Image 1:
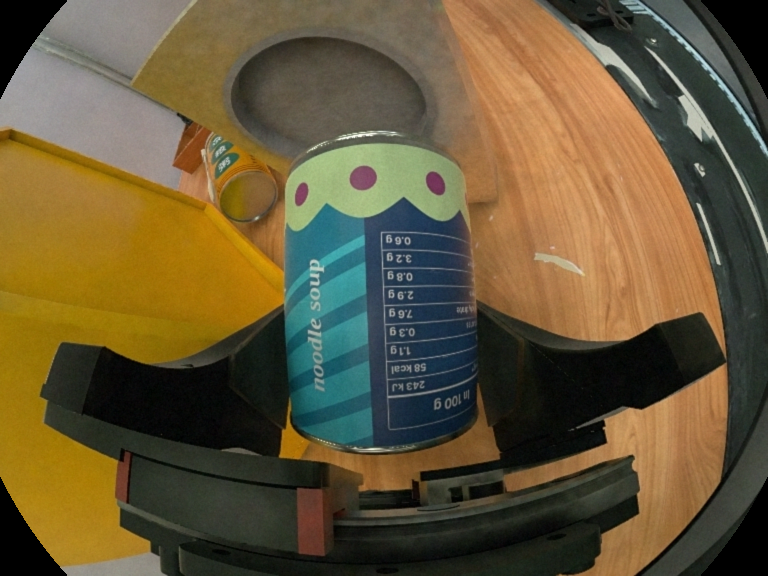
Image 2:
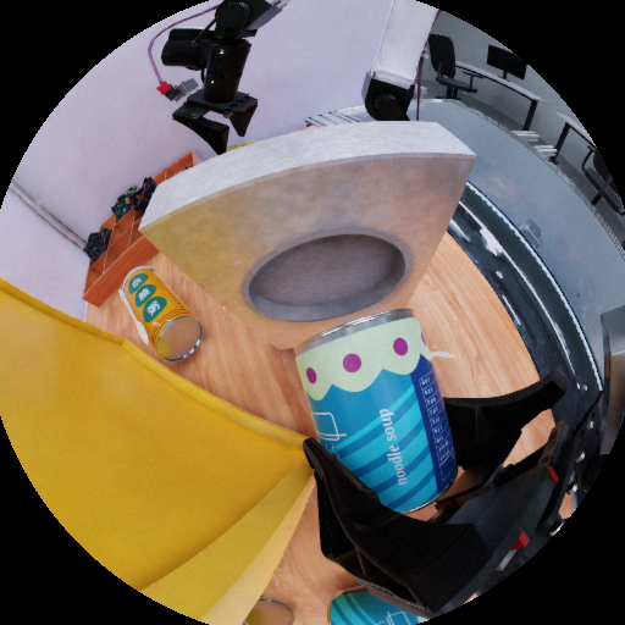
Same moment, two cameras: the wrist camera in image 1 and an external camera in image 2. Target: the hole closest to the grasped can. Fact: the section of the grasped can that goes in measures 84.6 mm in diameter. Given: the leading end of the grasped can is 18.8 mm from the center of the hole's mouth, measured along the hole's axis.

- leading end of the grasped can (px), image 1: [375, 178]
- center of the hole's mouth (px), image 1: [325, 115]
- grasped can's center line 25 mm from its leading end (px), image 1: [376, 226]
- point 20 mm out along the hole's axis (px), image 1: [317, 150]
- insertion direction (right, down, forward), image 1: [0.09, -0.99, 0.14]
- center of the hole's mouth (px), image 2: [329, 288]
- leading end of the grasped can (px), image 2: [353, 332]
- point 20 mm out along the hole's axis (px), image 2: [337, 321]
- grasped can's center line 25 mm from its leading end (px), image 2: [365, 368]
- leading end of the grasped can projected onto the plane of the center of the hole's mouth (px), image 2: [347, 307]
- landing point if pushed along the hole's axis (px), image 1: [378, 147]
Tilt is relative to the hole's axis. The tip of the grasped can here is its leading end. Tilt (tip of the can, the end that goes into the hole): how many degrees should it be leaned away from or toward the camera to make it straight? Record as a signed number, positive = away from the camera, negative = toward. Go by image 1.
2.6°
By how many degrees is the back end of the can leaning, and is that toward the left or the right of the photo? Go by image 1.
8.1°, toward the right.
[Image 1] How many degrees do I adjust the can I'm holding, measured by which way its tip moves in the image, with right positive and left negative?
8.1°
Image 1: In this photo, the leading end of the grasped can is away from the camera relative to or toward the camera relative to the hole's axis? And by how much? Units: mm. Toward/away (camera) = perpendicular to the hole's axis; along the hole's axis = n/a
away, 19.3 mm
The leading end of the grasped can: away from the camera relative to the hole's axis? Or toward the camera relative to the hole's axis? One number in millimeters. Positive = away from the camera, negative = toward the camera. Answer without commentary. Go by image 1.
19.3
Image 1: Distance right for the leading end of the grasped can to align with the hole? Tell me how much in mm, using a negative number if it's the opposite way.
-28.0
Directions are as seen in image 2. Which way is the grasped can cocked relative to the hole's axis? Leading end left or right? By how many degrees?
left, 4.3 degrees
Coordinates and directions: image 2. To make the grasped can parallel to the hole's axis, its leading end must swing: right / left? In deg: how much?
right, 4.3 degrees
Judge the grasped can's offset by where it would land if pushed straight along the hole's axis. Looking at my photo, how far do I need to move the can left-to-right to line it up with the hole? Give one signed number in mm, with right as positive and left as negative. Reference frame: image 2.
-8.0 mm
